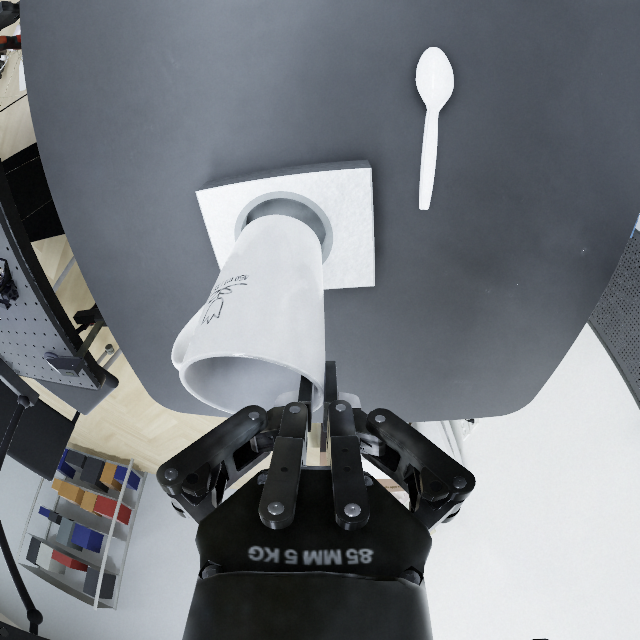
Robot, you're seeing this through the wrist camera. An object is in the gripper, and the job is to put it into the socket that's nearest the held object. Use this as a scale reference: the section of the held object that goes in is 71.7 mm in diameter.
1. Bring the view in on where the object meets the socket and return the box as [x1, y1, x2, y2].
[130, 180, 440, 490]
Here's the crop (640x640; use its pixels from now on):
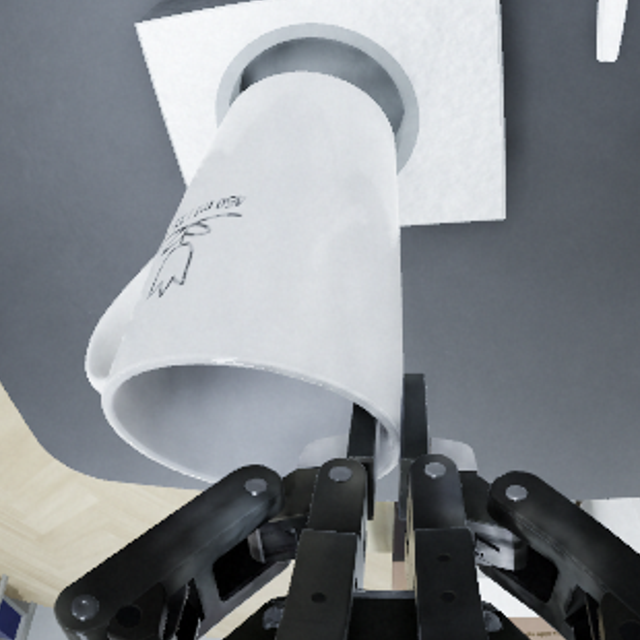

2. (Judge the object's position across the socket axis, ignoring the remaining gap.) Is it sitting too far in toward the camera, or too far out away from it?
Too far out away from it

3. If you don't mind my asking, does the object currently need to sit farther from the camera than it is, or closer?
closer

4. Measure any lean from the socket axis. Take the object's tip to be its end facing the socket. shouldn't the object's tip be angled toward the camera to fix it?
no

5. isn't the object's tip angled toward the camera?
yes

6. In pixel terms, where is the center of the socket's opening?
x=315, y=120

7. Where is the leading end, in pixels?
x=308, y=142

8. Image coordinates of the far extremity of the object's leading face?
x=291, y=201

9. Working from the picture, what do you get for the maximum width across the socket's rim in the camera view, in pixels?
177 px

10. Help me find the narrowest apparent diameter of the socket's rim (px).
155 px

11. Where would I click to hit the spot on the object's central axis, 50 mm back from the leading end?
x=289, y=233

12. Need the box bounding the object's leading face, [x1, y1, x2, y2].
[224, 70, 394, 203]

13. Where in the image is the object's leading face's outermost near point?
x=329, y=73

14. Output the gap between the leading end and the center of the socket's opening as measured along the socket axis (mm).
12 mm

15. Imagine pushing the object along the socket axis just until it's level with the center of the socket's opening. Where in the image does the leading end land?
x=312, y=128

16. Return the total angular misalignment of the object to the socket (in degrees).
10 degrees
